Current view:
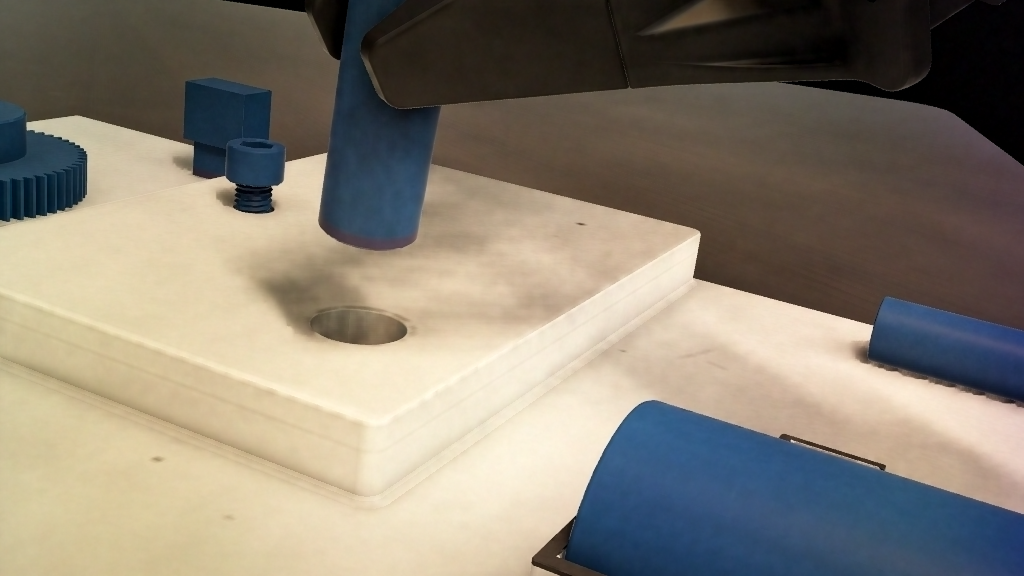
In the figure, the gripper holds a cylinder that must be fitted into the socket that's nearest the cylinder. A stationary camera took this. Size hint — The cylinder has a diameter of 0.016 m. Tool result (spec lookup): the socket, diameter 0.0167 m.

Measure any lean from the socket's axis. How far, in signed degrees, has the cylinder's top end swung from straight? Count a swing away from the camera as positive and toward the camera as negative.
-8°
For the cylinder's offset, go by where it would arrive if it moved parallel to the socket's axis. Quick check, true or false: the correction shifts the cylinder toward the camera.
False
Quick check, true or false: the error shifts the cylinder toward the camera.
True
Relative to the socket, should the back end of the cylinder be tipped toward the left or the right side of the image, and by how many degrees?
Toward the left side, 4 degrees
